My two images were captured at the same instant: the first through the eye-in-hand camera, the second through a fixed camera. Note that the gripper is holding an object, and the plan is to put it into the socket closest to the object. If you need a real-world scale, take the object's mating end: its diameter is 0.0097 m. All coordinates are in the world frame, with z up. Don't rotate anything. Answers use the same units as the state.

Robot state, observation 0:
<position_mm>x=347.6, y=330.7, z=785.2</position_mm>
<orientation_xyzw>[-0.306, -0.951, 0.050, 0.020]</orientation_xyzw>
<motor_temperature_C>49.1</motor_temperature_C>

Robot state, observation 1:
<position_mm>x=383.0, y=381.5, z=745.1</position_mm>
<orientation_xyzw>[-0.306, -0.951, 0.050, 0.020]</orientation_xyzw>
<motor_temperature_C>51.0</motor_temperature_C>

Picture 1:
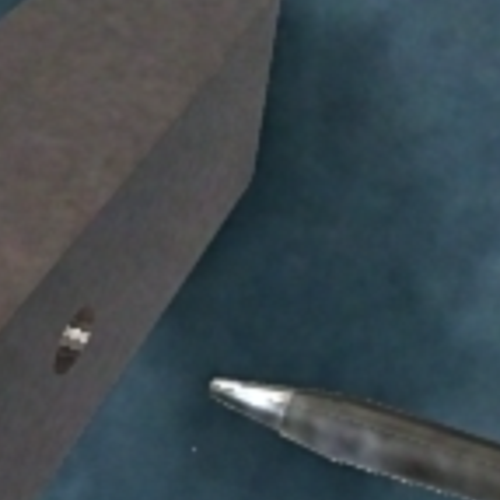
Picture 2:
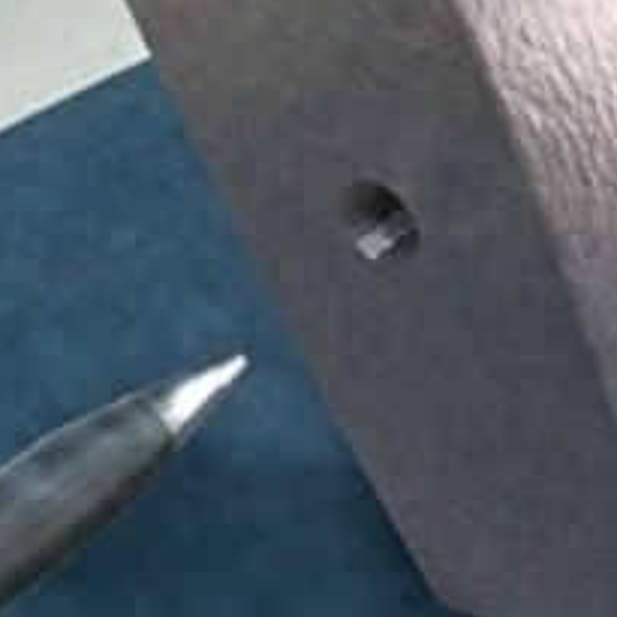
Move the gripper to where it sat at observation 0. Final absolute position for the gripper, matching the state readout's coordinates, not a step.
x=347.6, y=330.7, z=785.2

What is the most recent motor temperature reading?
51.0 C
